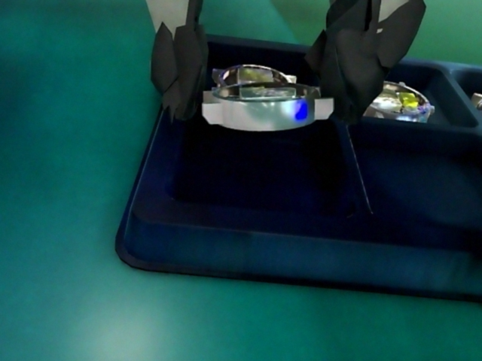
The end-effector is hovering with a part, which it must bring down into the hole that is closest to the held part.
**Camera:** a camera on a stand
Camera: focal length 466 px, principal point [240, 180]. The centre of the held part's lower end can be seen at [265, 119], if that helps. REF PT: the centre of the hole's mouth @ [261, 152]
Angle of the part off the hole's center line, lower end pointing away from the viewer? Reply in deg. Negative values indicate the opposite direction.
-16
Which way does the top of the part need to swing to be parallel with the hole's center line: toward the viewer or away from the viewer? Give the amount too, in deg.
Toward, 16°
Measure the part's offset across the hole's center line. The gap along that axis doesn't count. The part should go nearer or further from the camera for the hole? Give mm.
Further, 1.4 mm.
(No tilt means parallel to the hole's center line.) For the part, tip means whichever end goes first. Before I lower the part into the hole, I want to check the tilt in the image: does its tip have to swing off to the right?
No
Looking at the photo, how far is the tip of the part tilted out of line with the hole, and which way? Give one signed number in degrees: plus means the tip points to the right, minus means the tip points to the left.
9°
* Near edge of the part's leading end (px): [260, 133]
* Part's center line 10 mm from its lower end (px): [264, 90]
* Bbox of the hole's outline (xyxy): [163, 102, 358, 218]
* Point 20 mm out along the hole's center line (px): [268, 104]
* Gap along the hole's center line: 14.7 mm
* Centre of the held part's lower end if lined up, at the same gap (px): [266, 117]
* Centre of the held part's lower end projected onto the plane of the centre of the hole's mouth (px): [259, 154]
